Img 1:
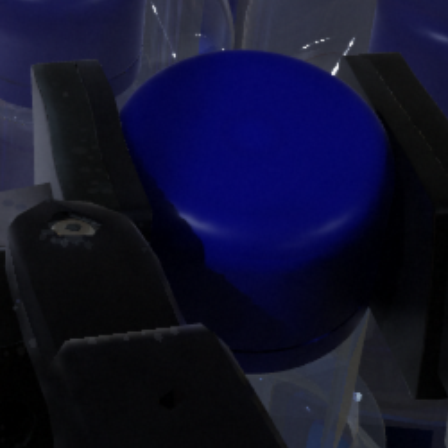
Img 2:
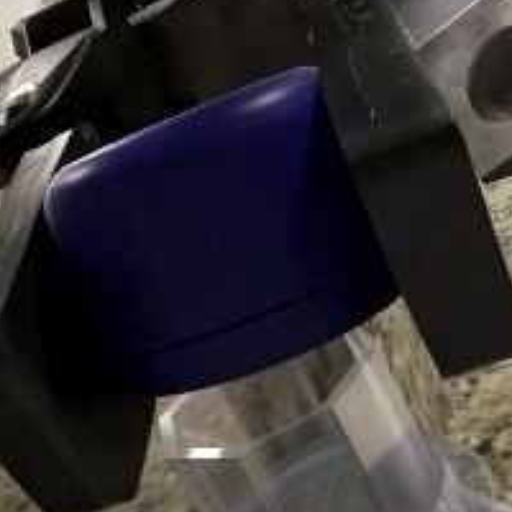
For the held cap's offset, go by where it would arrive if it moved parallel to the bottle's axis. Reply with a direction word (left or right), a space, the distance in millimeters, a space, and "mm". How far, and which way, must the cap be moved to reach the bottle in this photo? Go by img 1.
right 3.3 mm
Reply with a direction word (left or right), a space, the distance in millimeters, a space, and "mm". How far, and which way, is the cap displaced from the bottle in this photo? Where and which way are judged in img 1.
left 3.3 mm
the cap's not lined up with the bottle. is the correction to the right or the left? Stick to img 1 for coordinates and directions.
to the right
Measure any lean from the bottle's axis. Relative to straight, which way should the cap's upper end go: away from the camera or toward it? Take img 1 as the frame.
Its upper end should go away from the camera.
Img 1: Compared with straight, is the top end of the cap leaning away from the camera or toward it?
Toward
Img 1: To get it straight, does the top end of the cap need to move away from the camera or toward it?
Away
